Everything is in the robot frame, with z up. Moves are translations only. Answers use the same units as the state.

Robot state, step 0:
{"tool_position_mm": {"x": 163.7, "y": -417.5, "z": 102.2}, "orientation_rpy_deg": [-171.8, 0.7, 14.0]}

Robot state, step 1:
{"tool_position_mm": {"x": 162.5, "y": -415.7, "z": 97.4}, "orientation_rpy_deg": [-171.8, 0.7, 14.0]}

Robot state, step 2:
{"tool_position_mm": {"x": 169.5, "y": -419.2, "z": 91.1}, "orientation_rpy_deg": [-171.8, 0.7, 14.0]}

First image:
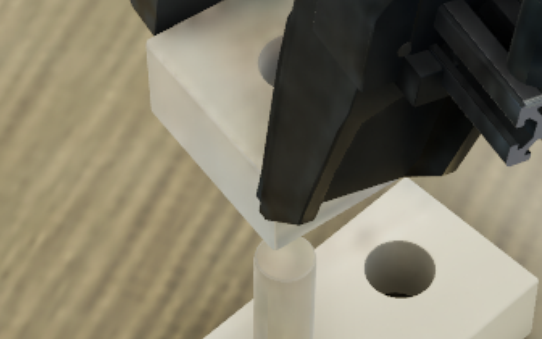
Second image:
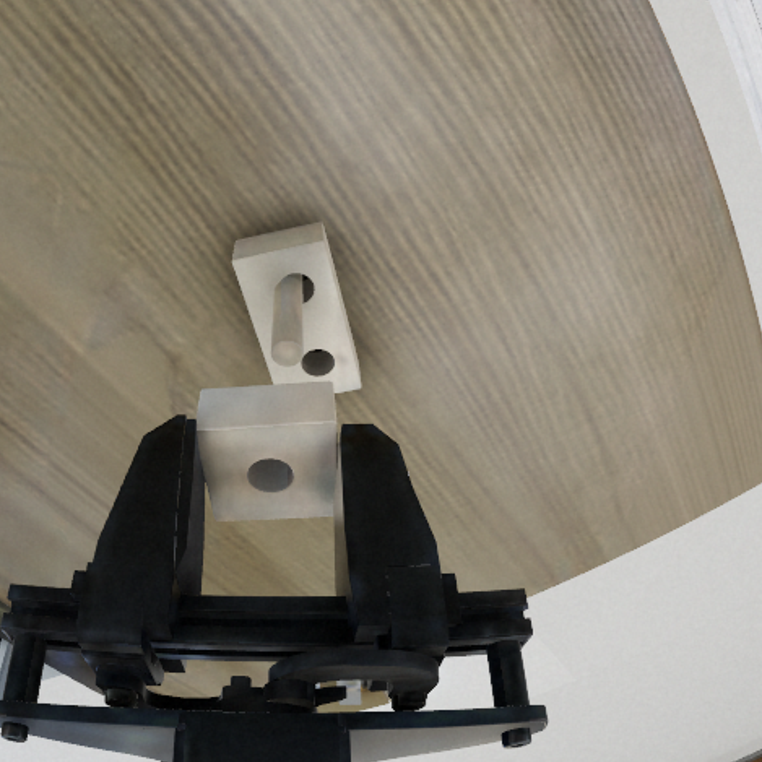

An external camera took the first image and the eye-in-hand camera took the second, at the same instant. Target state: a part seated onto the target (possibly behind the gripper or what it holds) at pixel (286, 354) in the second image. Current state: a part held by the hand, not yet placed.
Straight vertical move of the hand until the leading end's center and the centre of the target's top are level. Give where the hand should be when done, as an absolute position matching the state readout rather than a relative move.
{"x": 169.5, "y": -419.2, "z": 58.8}

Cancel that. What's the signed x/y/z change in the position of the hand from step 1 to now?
{"x": 7.0, "y": -3.5, "z": -6.3}
